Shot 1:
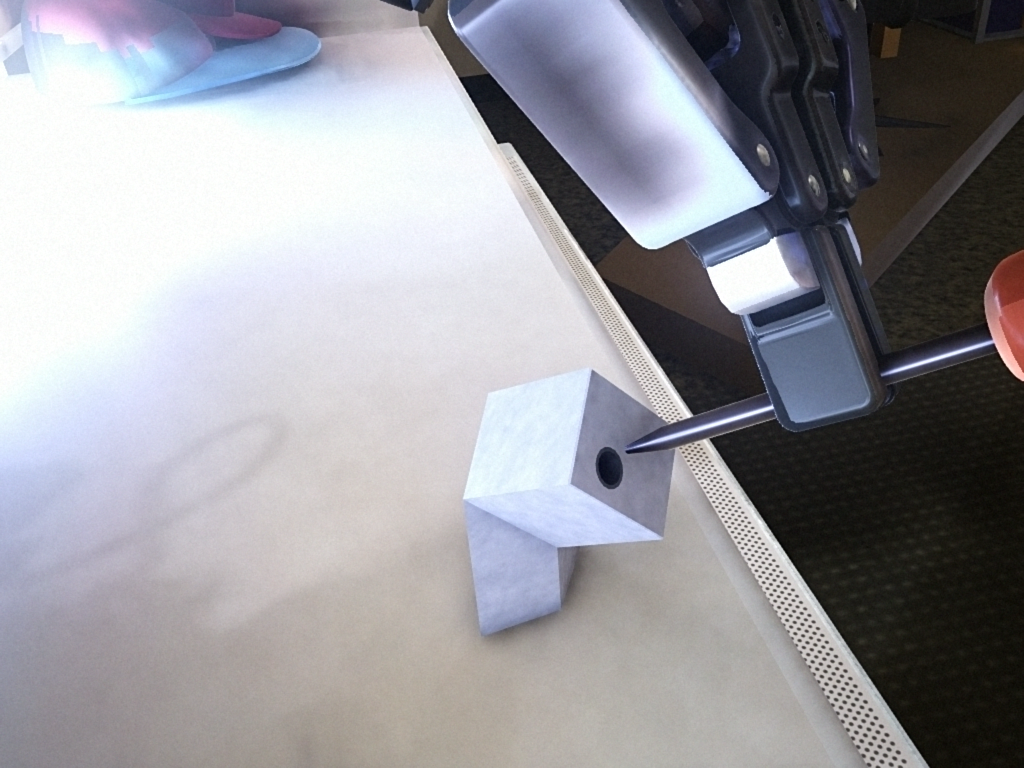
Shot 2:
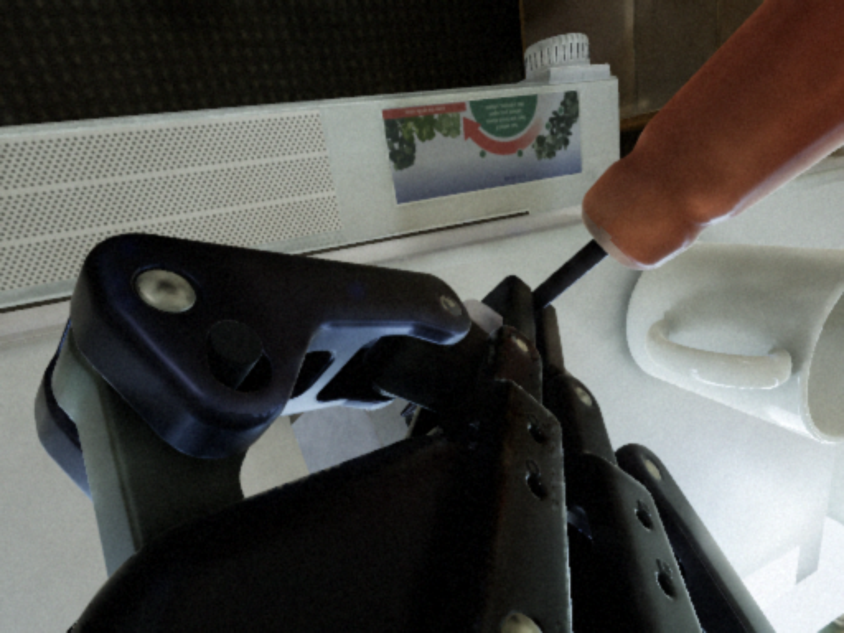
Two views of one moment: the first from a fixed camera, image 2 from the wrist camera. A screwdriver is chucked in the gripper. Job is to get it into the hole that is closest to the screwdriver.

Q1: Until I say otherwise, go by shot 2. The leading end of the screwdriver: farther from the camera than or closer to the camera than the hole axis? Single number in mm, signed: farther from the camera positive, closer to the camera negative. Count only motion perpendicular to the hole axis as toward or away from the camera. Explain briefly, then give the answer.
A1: Shot 2: leading end at (402, 414), hole at (415, 424)
Shot 1: leading end at (627, 450), hole at (609, 468)
Let g be the gap along the axis, d the offset away from shot 2's camera, and s the offset downward in shot 2
s ≈ -5.5 mm
In shot 2 it looks -1.5 mm out along the axis: 0.83 g + 0.56 d + 0.01 s = -1.5
In shot 1 it looks -3.7 mm across the axis (down is positive): 0.99 d - 0.17 s = -3.7
Solving: g = 1.4 mm, d = -4.7 mm
So: -4.7
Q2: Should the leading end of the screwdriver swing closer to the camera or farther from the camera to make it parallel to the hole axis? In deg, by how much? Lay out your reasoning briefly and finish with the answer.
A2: Leading end at (402, 414)
50 mm back along its center line: (500, 331)
If it were straight, that would be at (505, 327)
The difference has a component of 5.5 px closer to the camera
At about 1.0 px/mm, that's 5.5 / 1.0 = 5.5 mm
Its back end leans asin(5.5 / 50) = 6° that way, so its leading end points farther from the camera
So: 6 deg closer
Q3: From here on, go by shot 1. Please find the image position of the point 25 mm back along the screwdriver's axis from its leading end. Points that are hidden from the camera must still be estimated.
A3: (712, 423)
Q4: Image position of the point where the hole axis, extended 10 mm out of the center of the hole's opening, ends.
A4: (642, 463)
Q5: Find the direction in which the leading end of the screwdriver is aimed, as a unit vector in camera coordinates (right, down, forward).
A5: [-0.69, 0.29, 0.66]
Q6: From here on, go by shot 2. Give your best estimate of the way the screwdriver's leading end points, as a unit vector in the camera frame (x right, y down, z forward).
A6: [-0.61, 0.61, 0.51]
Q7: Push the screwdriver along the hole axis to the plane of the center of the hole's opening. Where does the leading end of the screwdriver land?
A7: (400, 416)
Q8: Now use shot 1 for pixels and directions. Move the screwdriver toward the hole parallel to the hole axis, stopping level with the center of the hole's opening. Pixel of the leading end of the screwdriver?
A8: (622, 450)
